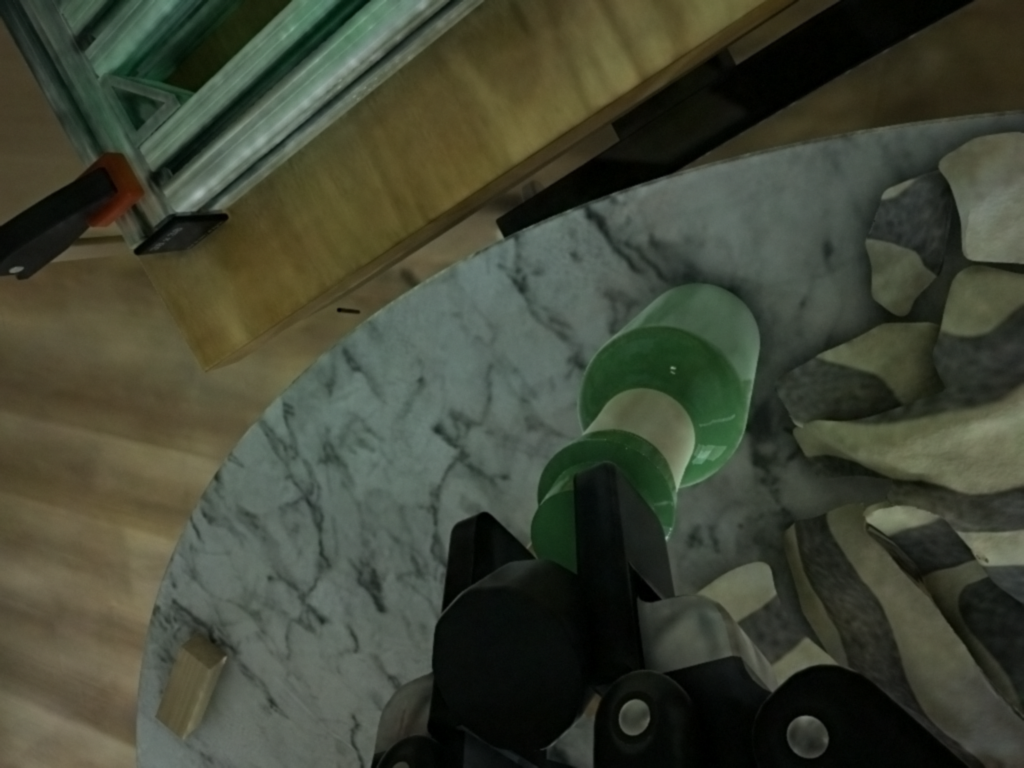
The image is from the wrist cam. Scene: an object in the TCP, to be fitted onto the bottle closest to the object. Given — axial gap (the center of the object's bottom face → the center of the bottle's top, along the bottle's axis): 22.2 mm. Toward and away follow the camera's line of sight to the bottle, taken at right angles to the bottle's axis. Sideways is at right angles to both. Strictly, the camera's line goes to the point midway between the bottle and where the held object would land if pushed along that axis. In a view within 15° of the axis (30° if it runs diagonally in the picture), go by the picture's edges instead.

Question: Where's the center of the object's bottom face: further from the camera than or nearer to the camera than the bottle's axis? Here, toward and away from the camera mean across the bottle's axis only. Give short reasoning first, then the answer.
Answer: Leading end at (543, 630), bottle at (582, 542)
Gap along the axis ≈ 22.2 mm
Pushed straight on, it lands at (582, 559)
Its miss has a component of 14.7 px further from the camera
Scale that way ≈ 4.73 px/mm
Offset = 14.7 / 4.73 = 3.1 mm
Final answer: further
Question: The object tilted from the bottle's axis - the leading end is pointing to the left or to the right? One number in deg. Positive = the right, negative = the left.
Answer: 8
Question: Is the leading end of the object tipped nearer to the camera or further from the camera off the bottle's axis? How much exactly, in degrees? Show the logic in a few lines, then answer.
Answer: If it were straight, the object would be seen about 40° from end-on
It's seen about 31° from end-on
Its rear end leans 40 - 31 = 9° nearer to the camera, so its leading end points further from the camera
Final answer: 9 degrees further
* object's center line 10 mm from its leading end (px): (516, 657)
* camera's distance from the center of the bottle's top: 12.7 cm
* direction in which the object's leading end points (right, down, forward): [0.41, -0.04, 0.91]
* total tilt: 13 degrees
